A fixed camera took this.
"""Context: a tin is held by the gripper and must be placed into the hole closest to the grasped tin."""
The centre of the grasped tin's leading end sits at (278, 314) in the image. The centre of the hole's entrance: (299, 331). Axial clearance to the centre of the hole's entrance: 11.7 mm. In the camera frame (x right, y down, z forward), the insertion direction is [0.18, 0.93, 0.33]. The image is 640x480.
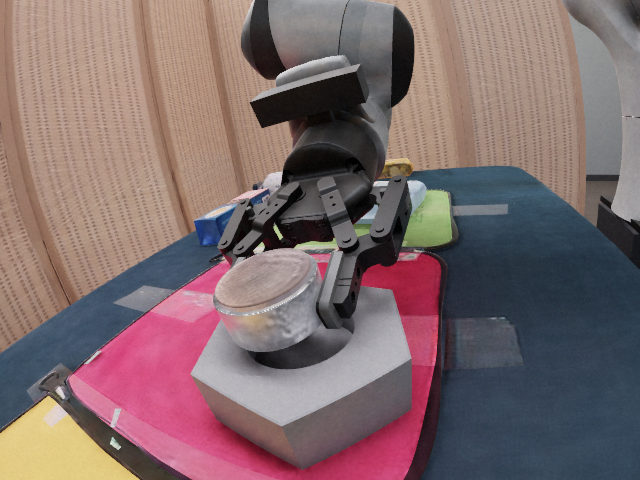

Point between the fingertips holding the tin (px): (274, 314)
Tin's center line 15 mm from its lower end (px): (269, 293)
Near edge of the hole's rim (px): (310, 365)
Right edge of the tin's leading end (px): (327, 296)
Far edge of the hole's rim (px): (290, 304)
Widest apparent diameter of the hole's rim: 111 px
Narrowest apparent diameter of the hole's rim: 64 px
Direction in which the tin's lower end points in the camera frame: [0.27, 0.87, 0.41]
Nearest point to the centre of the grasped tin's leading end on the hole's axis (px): (294, 314)
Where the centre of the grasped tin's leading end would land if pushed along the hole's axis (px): (283, 331)
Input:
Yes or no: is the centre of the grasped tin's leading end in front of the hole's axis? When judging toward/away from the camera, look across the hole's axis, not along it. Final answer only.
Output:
No
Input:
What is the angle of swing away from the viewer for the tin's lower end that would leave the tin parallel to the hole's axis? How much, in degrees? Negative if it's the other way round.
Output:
-4
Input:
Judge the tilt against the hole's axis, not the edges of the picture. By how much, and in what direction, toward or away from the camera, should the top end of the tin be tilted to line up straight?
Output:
4° away from the camera
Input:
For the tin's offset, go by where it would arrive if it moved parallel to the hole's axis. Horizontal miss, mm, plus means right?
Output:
-8.6 mm
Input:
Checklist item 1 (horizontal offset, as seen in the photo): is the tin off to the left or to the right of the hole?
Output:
Left
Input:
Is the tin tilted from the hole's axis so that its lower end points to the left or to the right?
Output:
Right
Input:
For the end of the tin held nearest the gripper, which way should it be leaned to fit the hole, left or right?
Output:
right
